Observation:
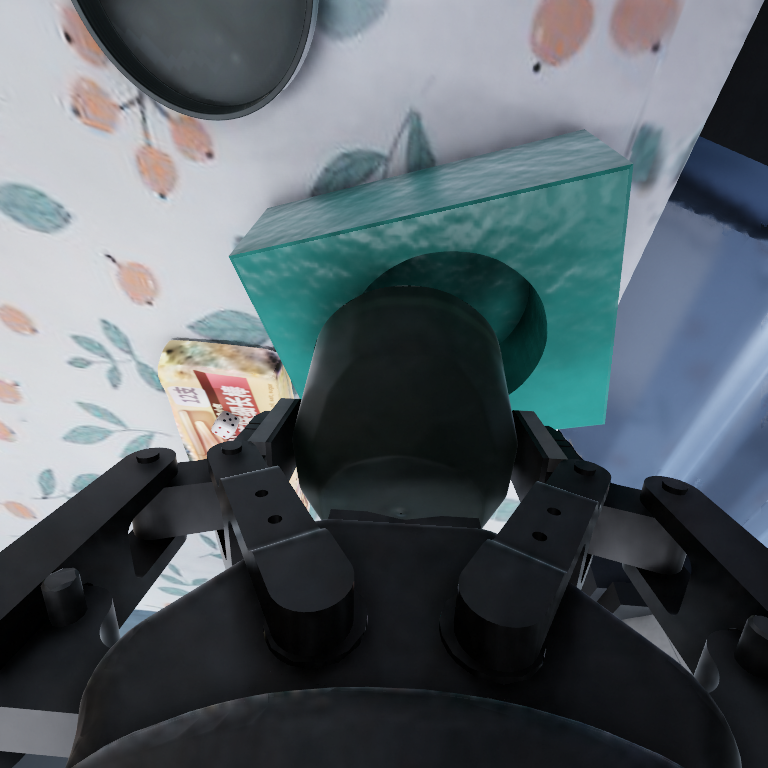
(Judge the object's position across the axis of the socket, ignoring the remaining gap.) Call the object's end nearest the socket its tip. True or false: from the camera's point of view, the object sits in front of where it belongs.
False

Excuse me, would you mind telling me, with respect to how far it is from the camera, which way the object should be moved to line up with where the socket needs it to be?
Nearer the camera

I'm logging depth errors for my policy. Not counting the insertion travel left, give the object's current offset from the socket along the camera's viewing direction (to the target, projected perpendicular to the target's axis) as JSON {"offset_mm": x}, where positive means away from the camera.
{"offset_mm": 5.8}

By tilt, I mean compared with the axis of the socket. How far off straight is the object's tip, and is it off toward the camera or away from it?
3.0°, away from the camera

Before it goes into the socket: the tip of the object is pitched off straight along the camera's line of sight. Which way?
Away from the lens

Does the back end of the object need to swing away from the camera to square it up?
Yes

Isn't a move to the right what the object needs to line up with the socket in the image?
Yes
